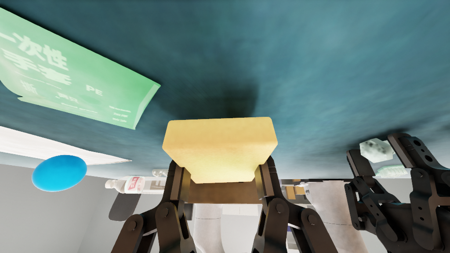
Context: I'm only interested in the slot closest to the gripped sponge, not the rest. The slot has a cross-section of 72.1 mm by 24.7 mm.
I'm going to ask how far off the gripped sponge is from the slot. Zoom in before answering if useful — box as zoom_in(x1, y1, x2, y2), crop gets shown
zoom_in(170, 110, 270, 210)
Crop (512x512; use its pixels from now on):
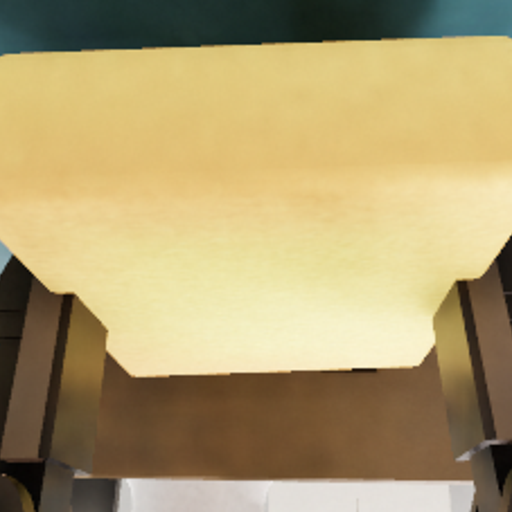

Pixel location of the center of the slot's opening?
(256, 323)

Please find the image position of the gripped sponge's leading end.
(274, 327)

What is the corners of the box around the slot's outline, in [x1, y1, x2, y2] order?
[123, 277, 388, 372]

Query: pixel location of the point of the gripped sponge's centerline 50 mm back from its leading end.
(262, 255)

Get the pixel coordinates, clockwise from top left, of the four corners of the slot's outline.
(133, 277), (383, 279), (388, 372), (123, 369)

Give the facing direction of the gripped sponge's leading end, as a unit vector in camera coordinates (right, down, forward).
[0.03, 0.55, 0.83]

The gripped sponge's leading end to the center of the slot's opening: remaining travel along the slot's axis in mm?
Unclear when looking along the axis: about 26 to 47 mm. A side view would help.

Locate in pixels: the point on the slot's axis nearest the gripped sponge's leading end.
(248, 303)

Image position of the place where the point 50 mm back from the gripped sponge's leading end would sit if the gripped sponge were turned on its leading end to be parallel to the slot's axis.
(262, 282)

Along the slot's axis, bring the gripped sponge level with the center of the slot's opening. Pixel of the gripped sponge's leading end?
(278, 344)

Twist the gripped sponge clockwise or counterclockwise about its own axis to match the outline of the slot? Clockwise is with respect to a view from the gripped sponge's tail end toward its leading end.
Clockwise

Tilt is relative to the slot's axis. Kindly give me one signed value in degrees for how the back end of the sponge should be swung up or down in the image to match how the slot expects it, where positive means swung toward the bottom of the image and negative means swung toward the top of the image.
+5°

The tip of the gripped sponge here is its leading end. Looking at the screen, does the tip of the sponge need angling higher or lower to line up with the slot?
Higher

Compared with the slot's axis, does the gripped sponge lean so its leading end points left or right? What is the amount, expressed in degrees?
0°

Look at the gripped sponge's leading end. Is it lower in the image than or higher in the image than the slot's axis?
Lower

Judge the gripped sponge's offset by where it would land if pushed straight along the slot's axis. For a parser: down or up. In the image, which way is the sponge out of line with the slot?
down
